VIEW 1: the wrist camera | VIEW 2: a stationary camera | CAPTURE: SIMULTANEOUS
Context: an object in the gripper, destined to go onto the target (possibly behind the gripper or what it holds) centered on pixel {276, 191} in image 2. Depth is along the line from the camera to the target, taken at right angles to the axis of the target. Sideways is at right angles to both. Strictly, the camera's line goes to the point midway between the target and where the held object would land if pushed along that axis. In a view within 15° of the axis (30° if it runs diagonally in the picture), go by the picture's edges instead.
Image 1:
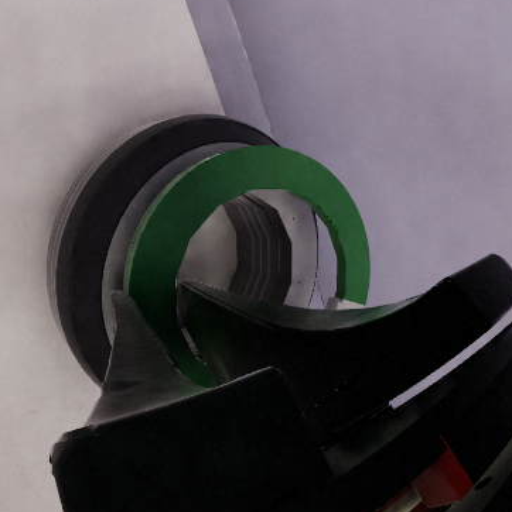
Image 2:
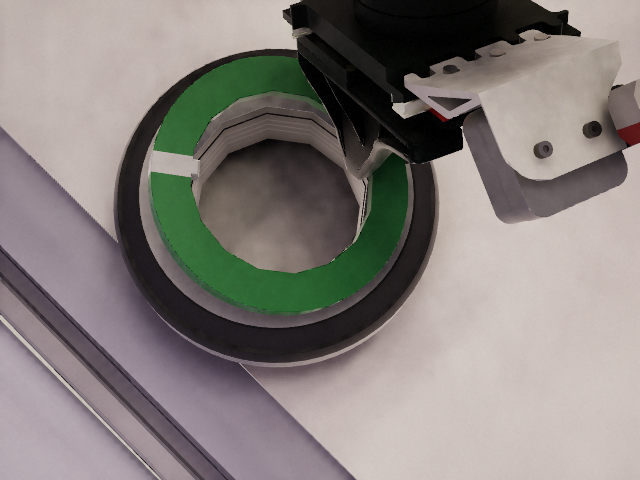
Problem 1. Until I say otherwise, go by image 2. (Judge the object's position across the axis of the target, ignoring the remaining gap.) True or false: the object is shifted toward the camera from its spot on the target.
True
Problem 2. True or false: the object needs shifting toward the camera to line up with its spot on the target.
False
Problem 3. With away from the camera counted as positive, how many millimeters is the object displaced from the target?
-2.8 mm
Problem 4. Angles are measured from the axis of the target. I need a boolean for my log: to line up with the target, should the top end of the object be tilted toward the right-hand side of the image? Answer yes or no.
no
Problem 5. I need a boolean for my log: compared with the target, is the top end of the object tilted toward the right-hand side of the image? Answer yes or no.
yes
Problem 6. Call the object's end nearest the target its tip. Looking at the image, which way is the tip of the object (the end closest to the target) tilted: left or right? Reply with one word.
left
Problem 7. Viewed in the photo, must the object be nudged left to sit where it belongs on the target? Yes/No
Yes
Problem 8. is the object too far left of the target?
no
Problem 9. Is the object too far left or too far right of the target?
right
